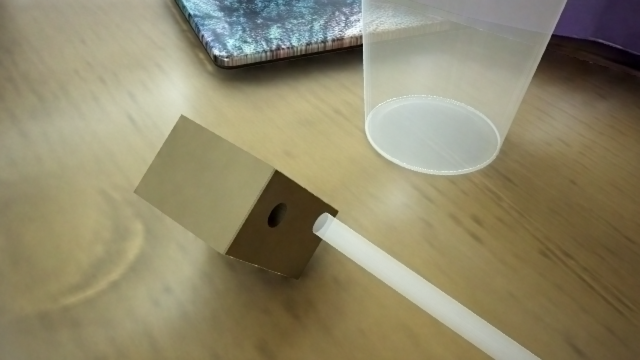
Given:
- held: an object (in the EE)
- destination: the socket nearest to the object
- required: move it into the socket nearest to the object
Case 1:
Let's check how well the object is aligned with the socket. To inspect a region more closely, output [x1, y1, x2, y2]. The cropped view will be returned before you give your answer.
[250, 150, 450, 350]
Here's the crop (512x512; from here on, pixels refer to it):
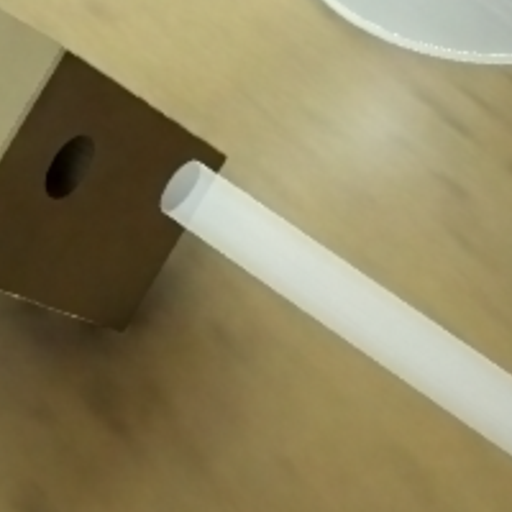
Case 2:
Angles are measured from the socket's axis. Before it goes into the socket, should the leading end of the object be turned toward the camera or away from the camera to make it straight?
away
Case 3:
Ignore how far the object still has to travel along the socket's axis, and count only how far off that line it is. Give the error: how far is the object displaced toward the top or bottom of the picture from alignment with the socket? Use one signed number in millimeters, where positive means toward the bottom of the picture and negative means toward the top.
-4 mm
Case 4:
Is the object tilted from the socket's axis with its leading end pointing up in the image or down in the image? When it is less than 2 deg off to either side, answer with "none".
up
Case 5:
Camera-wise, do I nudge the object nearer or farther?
farther
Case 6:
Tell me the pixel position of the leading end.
(180, 186)
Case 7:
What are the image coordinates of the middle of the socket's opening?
(70, 167)
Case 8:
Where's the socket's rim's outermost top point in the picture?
(89, 135)
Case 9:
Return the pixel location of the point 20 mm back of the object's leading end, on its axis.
(331, 290)
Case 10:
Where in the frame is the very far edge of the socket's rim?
(85, 175)
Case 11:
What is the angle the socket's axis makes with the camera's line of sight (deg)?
60
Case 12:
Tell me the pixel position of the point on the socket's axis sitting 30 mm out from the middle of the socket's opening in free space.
(286, 301)
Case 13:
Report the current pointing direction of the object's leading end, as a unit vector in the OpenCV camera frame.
[-0.76, -0.50, 0.43]
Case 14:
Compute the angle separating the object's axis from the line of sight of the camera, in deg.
67
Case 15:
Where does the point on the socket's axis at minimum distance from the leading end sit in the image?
(168, 227)
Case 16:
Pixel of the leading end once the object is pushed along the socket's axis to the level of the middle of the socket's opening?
(80, 126)
